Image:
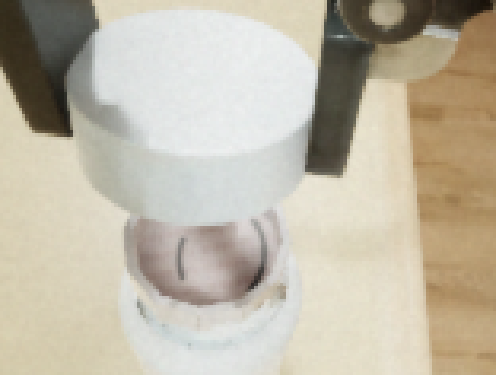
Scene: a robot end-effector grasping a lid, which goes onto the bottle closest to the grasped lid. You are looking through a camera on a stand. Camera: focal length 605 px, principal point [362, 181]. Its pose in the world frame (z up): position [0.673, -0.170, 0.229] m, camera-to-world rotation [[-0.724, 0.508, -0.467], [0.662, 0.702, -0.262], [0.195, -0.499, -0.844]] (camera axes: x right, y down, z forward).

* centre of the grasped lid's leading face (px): [199, 141]
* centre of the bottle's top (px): [208, 236]
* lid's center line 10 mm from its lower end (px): [199, 101]
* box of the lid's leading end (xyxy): [76, 75, 311, 226]
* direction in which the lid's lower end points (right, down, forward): [-0.19, 0.70, 0.69]
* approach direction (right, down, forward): [-0.20, 0.50, 0.84]
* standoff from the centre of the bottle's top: 30 mm
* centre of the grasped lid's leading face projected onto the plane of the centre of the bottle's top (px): [203, 210]
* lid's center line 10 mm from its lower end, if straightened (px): [198, 111]
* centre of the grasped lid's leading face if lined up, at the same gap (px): [205, 171]
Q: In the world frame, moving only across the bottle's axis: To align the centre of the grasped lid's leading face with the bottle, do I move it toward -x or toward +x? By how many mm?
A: 3 mm +x
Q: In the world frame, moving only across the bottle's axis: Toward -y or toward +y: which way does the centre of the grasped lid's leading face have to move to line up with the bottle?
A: +y
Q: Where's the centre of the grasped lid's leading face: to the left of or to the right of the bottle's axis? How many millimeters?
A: 1 mm left
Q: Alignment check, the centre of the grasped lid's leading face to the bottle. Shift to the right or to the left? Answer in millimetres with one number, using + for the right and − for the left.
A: 1
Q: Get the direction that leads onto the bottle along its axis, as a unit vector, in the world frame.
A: [0.00, 0.00, -1.00]
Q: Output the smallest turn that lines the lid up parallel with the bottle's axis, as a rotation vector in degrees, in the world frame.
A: [-11, 10, 0]
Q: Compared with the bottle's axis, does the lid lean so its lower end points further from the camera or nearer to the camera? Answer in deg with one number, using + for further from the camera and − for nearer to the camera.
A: -15
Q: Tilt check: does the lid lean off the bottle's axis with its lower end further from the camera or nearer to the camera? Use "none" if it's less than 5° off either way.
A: nearer
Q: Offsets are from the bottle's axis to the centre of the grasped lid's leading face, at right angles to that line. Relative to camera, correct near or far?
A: Near
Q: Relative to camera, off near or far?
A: Far
